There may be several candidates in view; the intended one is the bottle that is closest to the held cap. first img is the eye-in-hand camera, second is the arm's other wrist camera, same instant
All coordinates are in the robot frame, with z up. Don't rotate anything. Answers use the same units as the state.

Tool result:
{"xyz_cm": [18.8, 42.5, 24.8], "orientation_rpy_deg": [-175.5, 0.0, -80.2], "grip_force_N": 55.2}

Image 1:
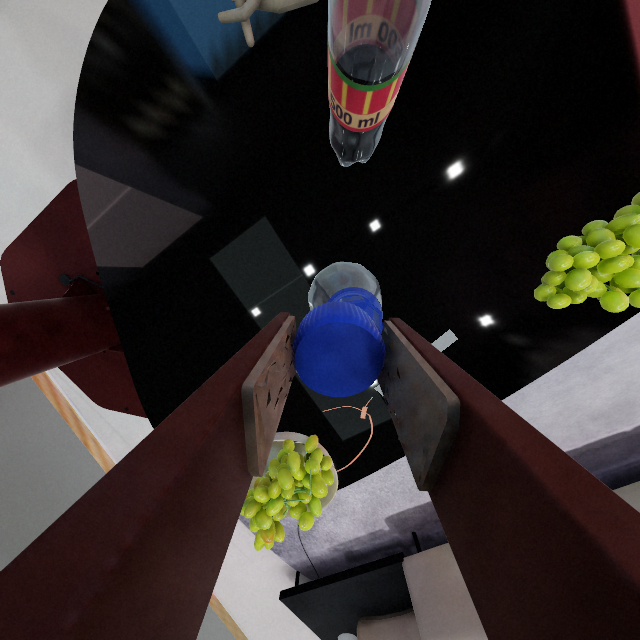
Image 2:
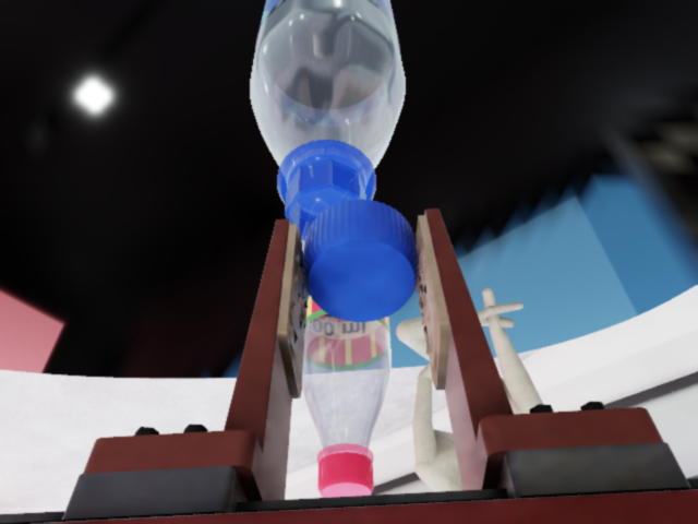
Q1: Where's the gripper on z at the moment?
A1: 24.8 cm
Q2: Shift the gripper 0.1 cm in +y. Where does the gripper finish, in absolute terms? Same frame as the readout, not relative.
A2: [18.8, 42.6, 24.8]
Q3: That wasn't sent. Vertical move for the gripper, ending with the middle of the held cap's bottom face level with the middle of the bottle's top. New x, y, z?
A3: [18.8, 42.5, 23.3]
